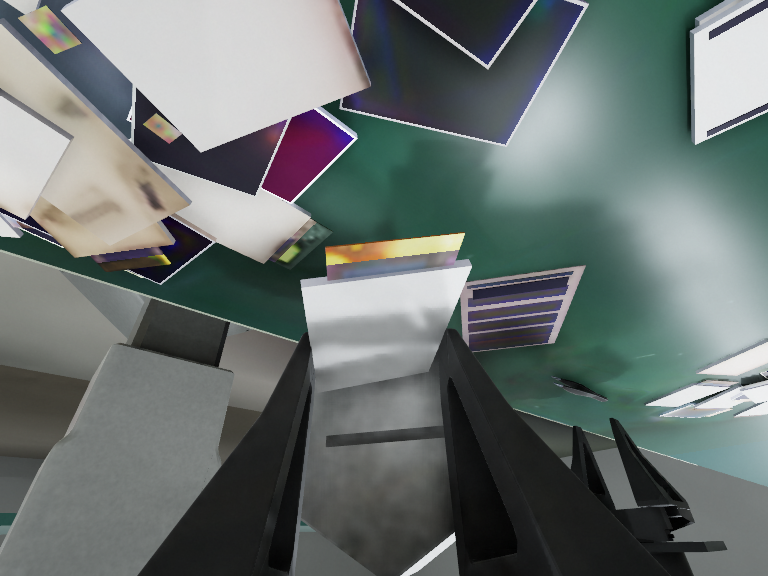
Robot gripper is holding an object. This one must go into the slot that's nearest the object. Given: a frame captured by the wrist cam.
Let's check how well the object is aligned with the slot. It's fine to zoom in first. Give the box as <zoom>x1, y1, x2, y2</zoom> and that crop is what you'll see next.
<zoom>170, 130, 590, 550</zoom>
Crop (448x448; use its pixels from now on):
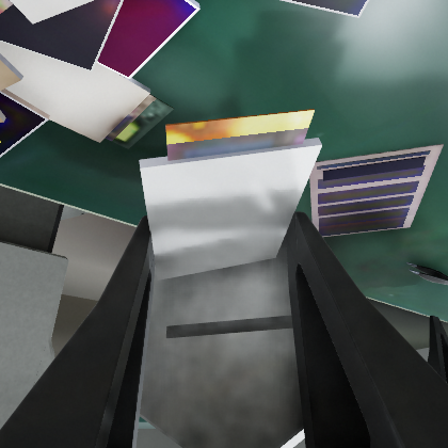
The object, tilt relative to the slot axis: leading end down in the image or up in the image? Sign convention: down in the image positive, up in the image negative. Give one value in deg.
3
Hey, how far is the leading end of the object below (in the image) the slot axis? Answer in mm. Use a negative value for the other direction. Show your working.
Leading end at (217, 265), slot at (228, 326)
Gap along the axis ≈ 7.0 mm
Pushed straight in, it lands at (222, 272)
Its miss has a component of 55.0 px up in the image
Scale that way ≈ 2.78 px/mm
Offset = 55.0 / 2.78 = 19.8 mm
Answer: -19.8
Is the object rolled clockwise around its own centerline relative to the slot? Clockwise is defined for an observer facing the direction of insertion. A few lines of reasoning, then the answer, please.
Across its leading end, its midline runs from (158, 276) to (273, 255)
Matched to the slot, that would run from (158, 264) to (275, 266)
So it's rolled about 12° counterclockwise
Answer: no
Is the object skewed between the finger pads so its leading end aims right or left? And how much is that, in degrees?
0°
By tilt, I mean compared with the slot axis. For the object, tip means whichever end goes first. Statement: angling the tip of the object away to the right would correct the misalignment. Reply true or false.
true
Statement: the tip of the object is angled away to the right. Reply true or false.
false
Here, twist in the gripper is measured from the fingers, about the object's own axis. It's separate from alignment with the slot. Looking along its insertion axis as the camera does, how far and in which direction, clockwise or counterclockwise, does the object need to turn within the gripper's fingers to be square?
It needs to turn 11° clockwise in the fingers.
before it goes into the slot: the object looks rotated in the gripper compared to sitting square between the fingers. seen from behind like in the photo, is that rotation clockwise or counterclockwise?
counterclockwise
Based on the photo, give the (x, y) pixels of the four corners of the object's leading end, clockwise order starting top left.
(158, 273), (272, 252), (274, 258), (159, 280)
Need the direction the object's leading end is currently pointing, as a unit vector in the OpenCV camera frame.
[-0.09, 0.62, 0.78]
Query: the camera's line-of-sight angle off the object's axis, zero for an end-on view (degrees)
25
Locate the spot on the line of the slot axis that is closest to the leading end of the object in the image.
(224, 322)
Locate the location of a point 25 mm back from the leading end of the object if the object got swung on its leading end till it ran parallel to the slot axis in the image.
(198, 236)
